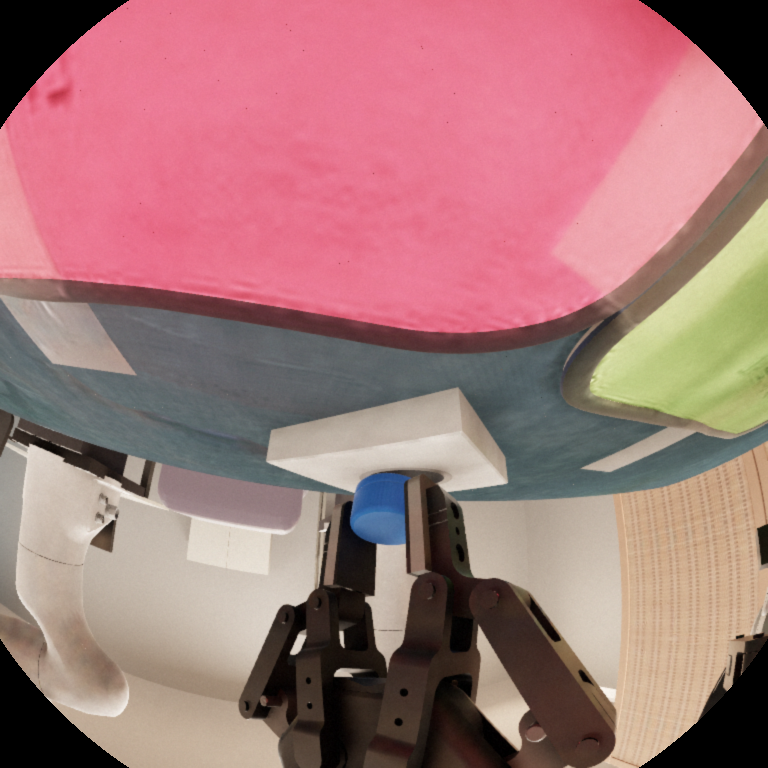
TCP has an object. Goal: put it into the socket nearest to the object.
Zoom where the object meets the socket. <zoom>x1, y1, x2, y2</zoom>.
<zoom>280, 380, 490, 590</zoom>
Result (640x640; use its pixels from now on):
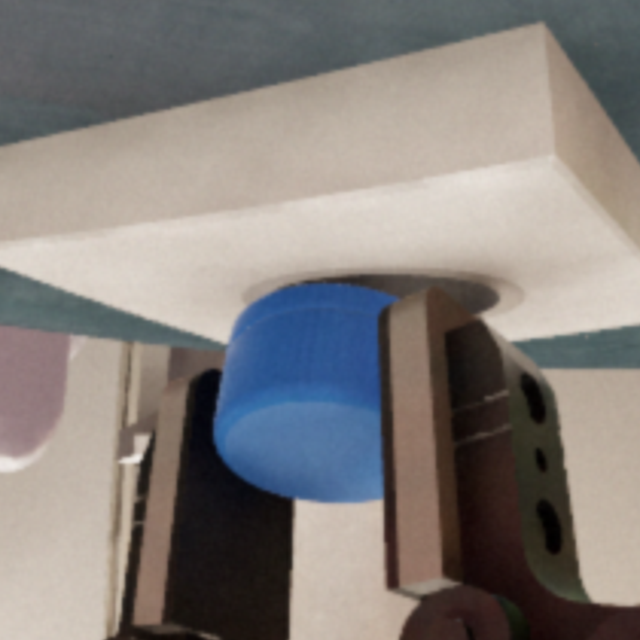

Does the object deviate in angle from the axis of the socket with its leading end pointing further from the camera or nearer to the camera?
further

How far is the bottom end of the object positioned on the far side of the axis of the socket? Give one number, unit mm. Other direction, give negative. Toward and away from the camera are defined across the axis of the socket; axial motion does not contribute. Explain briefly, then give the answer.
Leading end at [338, 350], socket at [383, 302]
Gap along the axis ≈ 7.4 mm
Pushed straight in, it lands at [339, 299]
Its miss has a component of 3.7 px nearer to the camera
Scale that way ≈ 1.58 px/mm
Offset = 3.7 / 1.58 = 2.3 mm
So: -2.3

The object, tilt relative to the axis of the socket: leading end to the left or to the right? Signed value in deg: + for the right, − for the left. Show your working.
Leading end at [338, 350]
10 mm back along its center line: [331, 410]
If it were straight, that would be at [337, 421]
The difference has a component of 5.1 px to the left
At about 7.56 px/mm, that's 5.1 / 7.56 = 0.7 mm
Its rear end leans asin(0.7 / 10) = 4° that way, so its leading end points to the right
So: 4
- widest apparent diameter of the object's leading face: 218 px
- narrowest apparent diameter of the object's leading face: 128 px
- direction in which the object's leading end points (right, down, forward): [0.11, -0.54, 0.83]
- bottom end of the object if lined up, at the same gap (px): [383, 353]
